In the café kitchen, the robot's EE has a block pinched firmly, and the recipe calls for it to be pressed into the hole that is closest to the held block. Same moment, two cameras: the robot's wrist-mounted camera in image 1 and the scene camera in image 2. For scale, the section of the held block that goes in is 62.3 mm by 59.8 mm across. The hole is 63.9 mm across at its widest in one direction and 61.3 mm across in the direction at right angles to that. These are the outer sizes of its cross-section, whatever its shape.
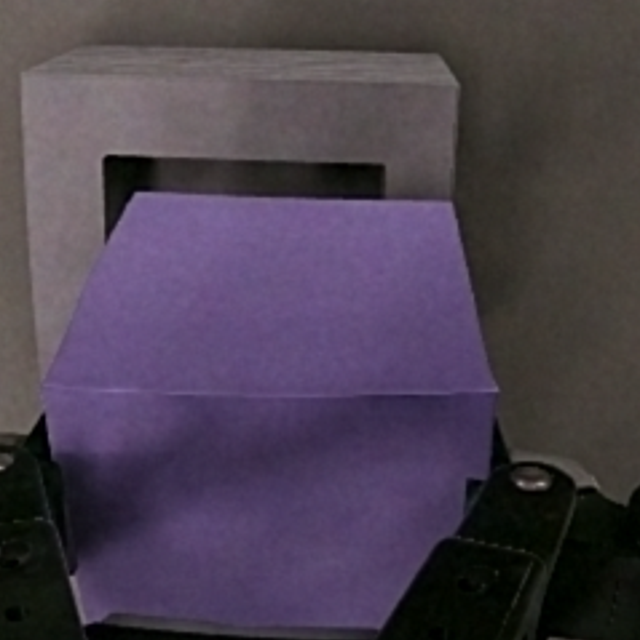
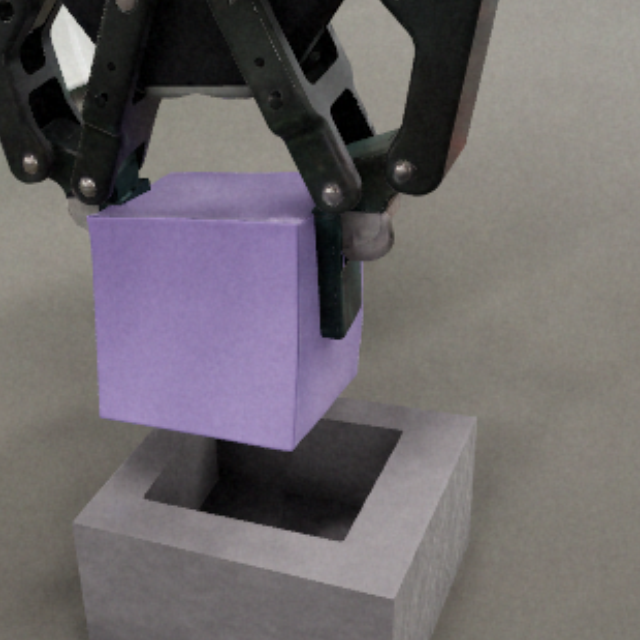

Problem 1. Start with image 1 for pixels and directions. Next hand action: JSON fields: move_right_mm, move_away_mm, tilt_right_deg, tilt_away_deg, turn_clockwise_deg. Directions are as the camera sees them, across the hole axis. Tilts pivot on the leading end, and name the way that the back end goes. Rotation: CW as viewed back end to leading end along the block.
{"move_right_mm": -12.3, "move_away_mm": 3.6, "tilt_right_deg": -1, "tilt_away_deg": -7, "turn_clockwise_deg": 0}
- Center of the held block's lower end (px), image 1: (293,329)
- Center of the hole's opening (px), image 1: (243,289)
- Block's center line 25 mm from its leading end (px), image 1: (284,402)
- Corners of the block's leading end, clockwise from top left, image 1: (133,189), (458,200), (435,447), (153,435)
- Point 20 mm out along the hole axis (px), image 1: (231,326)
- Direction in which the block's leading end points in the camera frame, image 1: [0.05, -0.32, 0.95]
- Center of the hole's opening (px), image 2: (273,464)
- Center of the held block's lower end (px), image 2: (229,396)
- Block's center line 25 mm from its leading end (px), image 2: (228,319)
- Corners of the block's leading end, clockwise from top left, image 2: (95,418), (177,351), (357,376), (293,453)
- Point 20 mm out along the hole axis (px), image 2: (270,409)
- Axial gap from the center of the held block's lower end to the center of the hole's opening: 22.8 mm
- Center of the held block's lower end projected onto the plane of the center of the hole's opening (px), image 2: (232,459)
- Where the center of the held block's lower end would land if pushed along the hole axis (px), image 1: (300,287)
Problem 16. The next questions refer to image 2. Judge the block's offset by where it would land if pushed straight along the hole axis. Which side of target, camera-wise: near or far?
Far.
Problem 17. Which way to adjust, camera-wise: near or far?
Near.
